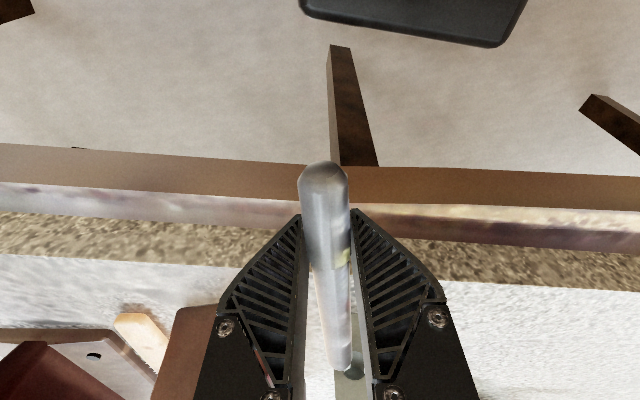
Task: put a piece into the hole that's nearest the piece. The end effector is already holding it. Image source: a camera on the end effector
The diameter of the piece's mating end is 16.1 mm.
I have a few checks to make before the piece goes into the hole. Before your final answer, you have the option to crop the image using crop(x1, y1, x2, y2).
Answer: crop(280, 280, 400, 400)
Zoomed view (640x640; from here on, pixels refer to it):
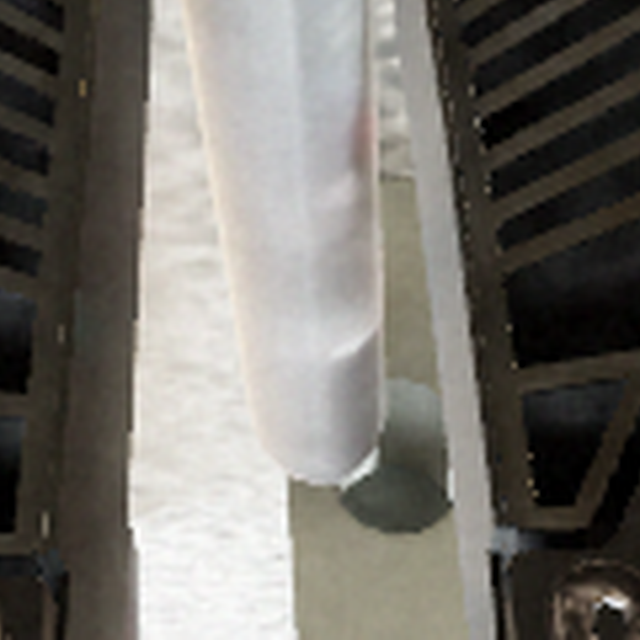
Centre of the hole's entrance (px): x=395, y=453
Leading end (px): x=319, y=421
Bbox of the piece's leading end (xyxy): [258, 359, 381, 487]
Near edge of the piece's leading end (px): x=323, y=488
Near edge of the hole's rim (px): x=402, y=535
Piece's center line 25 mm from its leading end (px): x=309, y=316
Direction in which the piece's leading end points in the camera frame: [0.09, 0.78, 0.62]
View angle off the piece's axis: 24°
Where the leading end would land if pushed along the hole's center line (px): x=323, y=458

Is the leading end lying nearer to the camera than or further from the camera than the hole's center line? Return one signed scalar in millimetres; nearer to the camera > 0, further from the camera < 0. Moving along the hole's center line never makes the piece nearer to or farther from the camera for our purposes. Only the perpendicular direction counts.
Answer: +0.2

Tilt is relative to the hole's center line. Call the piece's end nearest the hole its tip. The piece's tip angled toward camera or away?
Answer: toward
